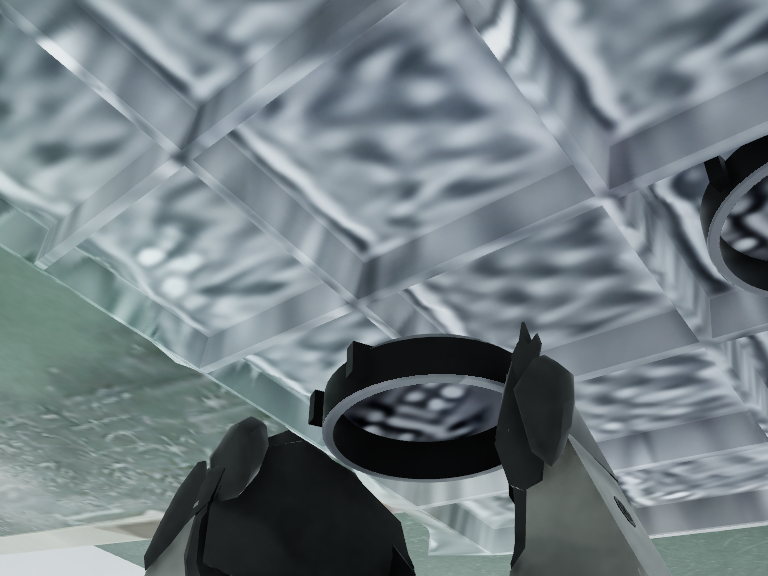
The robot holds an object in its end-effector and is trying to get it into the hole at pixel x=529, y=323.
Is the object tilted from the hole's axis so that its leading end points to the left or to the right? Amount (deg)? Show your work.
Leading end at (430, 388)
10 mm back along its center line: (432, 428)
If it were straight, that would be at (425, 428)
The difference has a component of 6.6 px to the right
At about 4.68 px/mm, that's 6.6 / 4.68 = 1.4 mm
Its back end leans asin(1.4 / 10) = 8° that way, so its leading end points to the left
Final answer: left, 8°
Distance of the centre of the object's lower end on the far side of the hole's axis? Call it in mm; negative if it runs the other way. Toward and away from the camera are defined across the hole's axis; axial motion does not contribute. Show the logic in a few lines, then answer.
Leading end at (430, 388), hole at (529, 323)
Gap along the axis ≈ 28.4 mm
Pushed straight in, it lands at (439, 291)
Its miss has a component of 27.8 px nearer to the camera
Scale that way ≈ 2.46 px/mm
Offset = 27.8 / 2.46 = 11.3 mm
Final answer: -11.3
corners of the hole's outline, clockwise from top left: (364, 305), (602, 204), (700, 341), (480, 402)
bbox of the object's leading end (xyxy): [332, 329, 529, 434]
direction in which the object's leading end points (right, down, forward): [-0.01, -0.76, 0.65]
